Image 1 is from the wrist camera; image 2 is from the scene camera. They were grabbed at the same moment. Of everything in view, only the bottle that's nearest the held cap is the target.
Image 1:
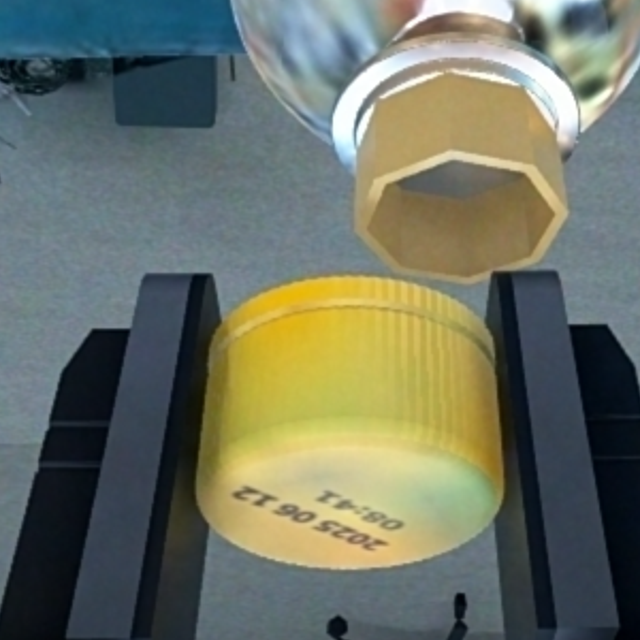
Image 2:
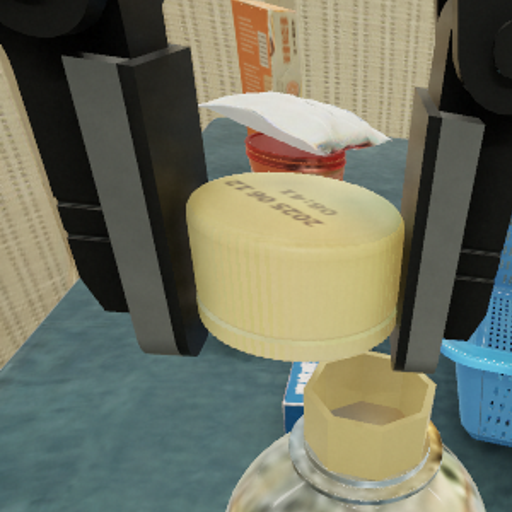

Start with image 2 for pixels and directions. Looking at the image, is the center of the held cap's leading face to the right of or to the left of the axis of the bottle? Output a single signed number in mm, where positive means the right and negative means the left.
-12.4
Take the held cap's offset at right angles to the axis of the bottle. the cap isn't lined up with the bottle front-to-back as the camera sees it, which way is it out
forward, toward the camera
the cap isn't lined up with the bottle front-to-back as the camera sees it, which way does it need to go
back, away from the camera
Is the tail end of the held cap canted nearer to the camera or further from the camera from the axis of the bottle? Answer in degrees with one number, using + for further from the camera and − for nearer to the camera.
0
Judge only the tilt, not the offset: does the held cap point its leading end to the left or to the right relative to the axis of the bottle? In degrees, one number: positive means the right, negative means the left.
-1
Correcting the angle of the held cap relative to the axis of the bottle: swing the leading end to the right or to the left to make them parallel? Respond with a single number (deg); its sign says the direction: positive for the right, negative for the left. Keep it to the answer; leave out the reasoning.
1
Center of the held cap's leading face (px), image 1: (353, 358)
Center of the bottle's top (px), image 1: (460, 222)
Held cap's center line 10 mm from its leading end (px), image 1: (351, 445)
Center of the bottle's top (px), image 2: (372, 386)
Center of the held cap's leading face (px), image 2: (302, 308)
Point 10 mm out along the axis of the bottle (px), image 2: (375, 342)
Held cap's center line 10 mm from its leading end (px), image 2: (301, 249)
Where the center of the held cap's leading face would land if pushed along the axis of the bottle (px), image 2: (305, 390)
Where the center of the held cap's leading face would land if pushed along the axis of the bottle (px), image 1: (357, 233)
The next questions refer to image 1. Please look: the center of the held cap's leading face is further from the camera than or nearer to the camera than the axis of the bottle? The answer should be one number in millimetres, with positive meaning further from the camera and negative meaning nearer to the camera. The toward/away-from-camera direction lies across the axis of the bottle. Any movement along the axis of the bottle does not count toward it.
1.9
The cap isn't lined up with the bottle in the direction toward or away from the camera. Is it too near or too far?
Too far
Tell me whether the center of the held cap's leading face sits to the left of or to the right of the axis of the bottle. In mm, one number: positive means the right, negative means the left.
-12.4
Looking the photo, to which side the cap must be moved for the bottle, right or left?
Right
